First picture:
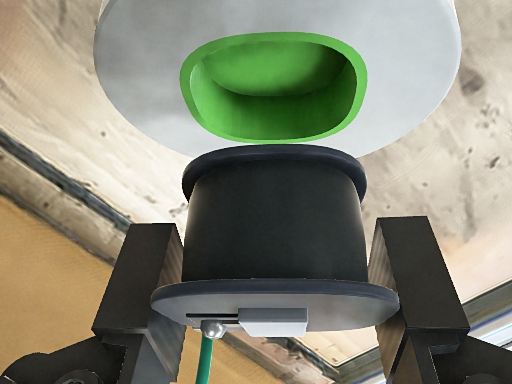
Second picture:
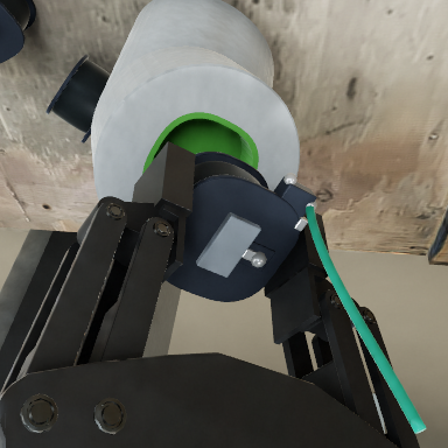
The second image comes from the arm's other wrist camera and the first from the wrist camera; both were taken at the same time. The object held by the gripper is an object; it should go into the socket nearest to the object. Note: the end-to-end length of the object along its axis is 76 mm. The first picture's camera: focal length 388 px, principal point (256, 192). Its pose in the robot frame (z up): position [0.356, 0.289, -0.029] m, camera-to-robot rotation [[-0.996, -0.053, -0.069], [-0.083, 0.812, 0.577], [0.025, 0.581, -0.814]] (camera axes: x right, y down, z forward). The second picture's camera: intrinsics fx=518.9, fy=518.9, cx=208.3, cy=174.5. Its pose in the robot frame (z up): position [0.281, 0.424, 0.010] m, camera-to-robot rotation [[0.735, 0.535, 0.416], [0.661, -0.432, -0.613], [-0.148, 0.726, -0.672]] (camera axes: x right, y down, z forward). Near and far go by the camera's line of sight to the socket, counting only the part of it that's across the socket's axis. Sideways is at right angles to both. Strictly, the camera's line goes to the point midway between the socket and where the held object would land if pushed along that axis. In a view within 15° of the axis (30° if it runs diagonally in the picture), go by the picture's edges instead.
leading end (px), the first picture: (273, 191)
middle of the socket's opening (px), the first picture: (273, 99)
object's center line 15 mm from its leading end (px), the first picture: (274, 275)
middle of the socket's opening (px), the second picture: (201, 169)
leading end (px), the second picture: (212, 203)
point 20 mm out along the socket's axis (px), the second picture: (216, 195)
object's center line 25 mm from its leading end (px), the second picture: (230, 251)
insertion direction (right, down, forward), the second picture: [-0.23, -0.38, 0.90]
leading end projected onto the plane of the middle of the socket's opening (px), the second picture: (197, 175)
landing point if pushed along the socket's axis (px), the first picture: (274, 92)
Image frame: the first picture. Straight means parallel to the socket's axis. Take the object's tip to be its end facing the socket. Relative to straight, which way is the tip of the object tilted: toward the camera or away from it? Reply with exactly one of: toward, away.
away
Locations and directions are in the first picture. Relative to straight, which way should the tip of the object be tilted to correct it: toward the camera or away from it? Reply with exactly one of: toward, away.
toward
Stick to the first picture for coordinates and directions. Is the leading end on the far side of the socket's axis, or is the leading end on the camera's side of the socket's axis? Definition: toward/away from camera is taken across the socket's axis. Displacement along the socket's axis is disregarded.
camera's side
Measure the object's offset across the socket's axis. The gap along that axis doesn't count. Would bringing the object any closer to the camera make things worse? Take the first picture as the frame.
Yes
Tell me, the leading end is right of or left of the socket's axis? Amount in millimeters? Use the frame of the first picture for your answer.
0 mm
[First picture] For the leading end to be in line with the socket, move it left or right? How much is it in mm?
0 mm
